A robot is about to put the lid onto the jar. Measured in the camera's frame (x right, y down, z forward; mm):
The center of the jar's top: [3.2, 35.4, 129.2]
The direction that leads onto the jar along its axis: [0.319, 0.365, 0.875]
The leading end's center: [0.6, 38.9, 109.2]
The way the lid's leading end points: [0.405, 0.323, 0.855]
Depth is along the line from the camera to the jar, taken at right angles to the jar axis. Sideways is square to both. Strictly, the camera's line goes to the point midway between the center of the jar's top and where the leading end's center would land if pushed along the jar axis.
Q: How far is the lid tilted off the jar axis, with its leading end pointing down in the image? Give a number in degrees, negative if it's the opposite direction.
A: -3
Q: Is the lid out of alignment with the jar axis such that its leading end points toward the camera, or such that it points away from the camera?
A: Toward
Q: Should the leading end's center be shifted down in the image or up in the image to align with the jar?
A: Up
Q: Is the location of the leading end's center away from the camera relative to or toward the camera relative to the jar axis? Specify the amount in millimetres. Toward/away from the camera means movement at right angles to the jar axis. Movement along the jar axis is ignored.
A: 6.0 mm toward
